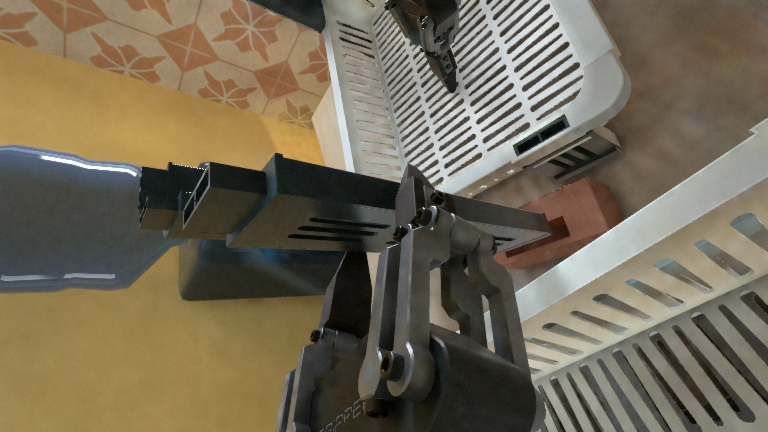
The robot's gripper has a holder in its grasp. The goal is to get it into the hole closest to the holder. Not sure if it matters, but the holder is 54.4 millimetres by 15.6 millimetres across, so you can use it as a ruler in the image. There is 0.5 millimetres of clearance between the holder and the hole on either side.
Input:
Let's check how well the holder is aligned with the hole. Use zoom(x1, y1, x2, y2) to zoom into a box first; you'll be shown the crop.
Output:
zoom(340, 70, 670, 400)
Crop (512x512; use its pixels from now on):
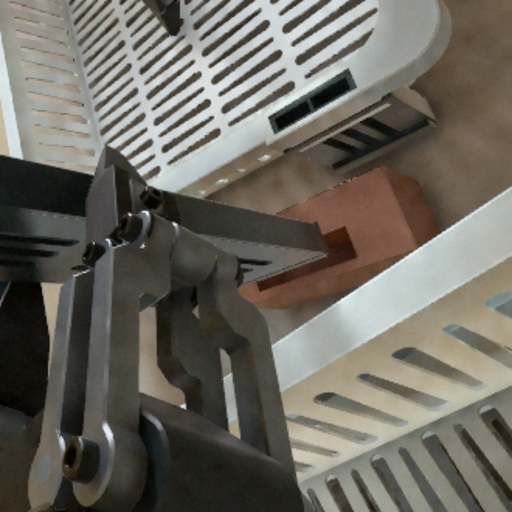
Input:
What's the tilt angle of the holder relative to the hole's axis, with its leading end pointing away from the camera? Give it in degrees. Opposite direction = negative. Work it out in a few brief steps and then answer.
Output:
Leading end at (288, 260)
50 mm back along its center line: (231, 254)
If it were straight, that would be at (230, 253)
The difference has a component of 1.5 px toward the camera
At about 1.95 px/mm, that's 1.5 / 1.95 = 0.8 mm
Its rear end leans asin(0.8 / 50) = 1° that way, so its leading end points away from the camera
Final answer: +1
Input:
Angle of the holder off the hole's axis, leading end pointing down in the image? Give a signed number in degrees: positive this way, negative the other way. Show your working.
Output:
Leading end at (288, 260)
50 mm back along its center line: (231, 254)
If it were straight, that would be at (230, 253)
The difference has a component of 0.6 px down in the image
At about 2.26 px/mm, that's 0.6 / 2.26 = 0.3 mm
Its rear end leans asin(0.3 / 50) = 0° that way
Final answer: 0
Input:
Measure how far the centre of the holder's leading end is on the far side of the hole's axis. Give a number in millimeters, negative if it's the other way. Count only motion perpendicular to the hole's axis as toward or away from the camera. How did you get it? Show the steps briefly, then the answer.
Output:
Leading end at (288, 260), hole at (299, 260)
Gap along the axis ≈ 16.6 mm
Pushed straight in, it lands at (305, 262)
Its miss has a component of 5.3 px toward the camera
Scale that way ≈ 1.86 px/mm
Offset = 5.3 / 1.86 = 2.8 mm
Final answer: -2.8
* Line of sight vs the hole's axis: 28°
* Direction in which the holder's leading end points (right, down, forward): [0.77, 0.10, 0.63]
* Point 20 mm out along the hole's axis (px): (279, 258)
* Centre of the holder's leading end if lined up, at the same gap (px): (283, 258)
